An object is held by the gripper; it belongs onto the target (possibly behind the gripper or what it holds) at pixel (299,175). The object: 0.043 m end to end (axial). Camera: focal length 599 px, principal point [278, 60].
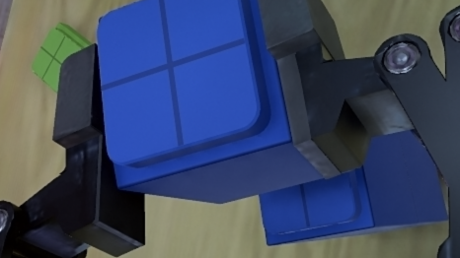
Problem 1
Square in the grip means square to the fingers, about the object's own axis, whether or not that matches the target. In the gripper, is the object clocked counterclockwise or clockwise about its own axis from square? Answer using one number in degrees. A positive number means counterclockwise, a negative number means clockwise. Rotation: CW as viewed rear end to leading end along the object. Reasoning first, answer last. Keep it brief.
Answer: Across its leading end, its midline runs from [258, 51] to [284, 188]
Square in the fingers, that would run from [252, 54] to [291, 185]
So it's rolled about 6° clockwise
=> -6

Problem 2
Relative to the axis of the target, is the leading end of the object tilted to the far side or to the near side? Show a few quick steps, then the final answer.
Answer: Leading end at [271, 117]
30 mm back along its center line: [208, 85]
If it were straight, that would be at [188, 96]
The difference has a component of 17.1 px to the near side
At about 4.54 px/mm, that's 17.1 / 4.54 = 3.8 mm
Its rear end leans asin(3.8 / 30) = 7° that way, so its leading end points to the far side
=> far side

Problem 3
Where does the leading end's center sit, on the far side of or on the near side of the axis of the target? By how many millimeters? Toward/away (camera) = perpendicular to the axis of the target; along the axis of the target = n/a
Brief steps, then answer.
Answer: Leading end at [271, 117], target at [299, 175]
Gap along the axis ≈ 26.9 mm
Pushed straight on, it lands at [322, 129]
Its miss has a component of 14.9 px to the near side
Scale that way ≈ 3.48 px/mm
Offset = 14.9 / 3.48 = 4.3 mm
=> 4.3 mm to the near side

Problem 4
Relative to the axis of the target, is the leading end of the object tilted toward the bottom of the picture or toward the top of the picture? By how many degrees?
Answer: 5° down

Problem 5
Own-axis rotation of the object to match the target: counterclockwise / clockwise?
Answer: clockwise

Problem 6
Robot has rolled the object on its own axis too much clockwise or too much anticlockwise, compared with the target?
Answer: anticlockwise

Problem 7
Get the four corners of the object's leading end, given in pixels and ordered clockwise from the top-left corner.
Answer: [198, 71], [323, 31], [356, 170], [218, 204]

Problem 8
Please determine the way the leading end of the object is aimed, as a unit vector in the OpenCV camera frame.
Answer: [0.35, 0.27, 0.89]

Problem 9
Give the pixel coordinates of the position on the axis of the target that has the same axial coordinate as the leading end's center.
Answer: [245, 171]

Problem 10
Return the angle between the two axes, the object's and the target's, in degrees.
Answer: 9
